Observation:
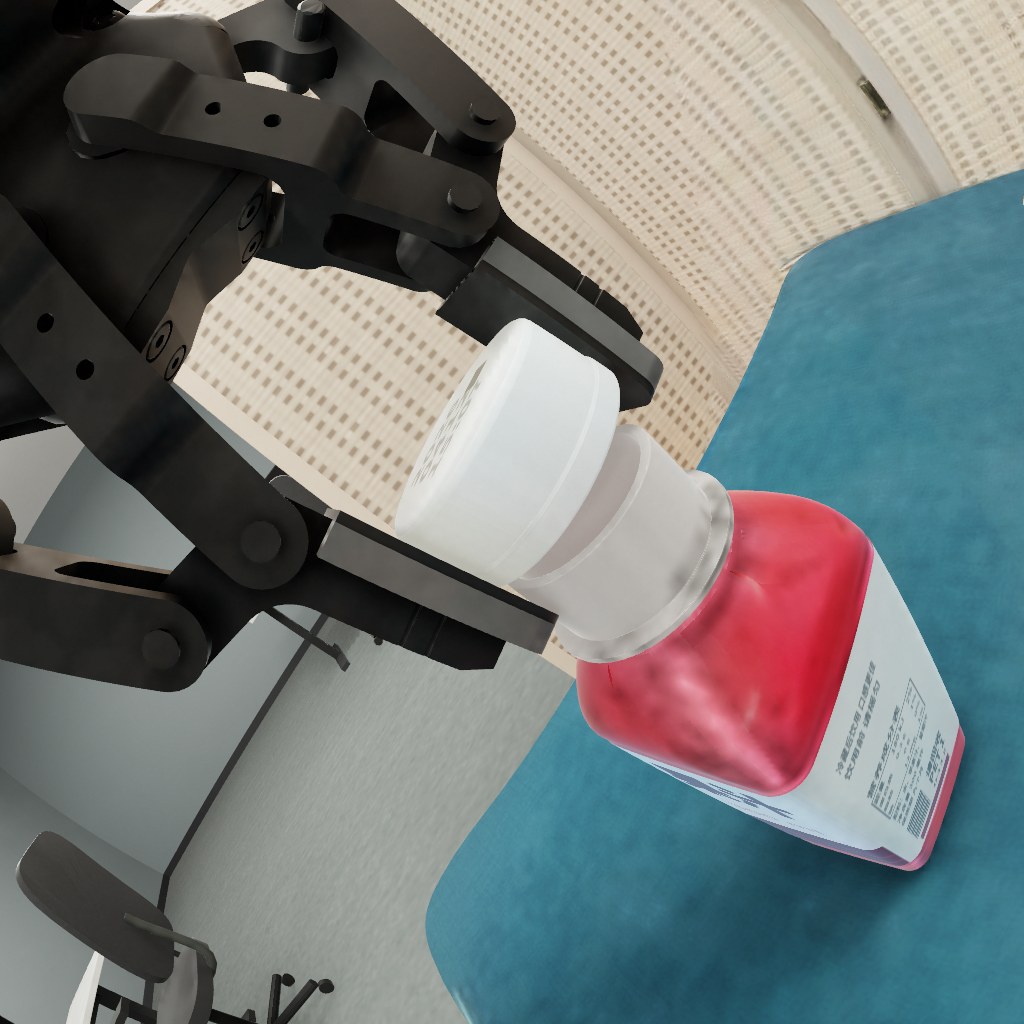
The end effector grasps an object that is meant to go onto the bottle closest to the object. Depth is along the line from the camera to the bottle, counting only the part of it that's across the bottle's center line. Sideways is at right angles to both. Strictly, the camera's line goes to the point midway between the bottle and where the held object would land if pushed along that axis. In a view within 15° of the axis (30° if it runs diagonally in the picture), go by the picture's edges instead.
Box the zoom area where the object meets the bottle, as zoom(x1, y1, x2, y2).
zoom(370, 190, 760, 580)
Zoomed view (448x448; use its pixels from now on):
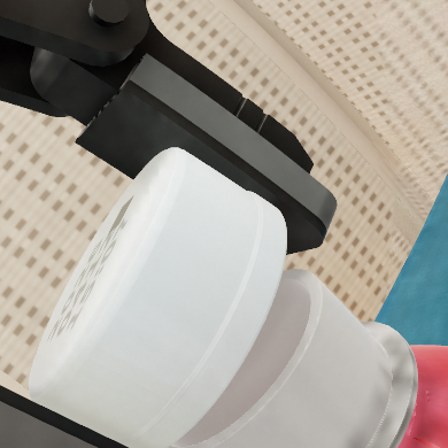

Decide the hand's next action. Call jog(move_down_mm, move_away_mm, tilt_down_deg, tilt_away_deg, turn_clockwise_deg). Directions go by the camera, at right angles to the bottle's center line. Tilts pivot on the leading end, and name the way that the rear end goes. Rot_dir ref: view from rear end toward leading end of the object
jog(0.3, -1.8, -10, 0, 0)
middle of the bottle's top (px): x=229, y=358
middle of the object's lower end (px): x=197, y=326
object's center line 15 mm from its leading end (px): x=105, y=274
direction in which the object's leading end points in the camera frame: [0.84, 0.45, 0.31]
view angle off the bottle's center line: 67°
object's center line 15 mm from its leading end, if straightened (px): x=117, y=258
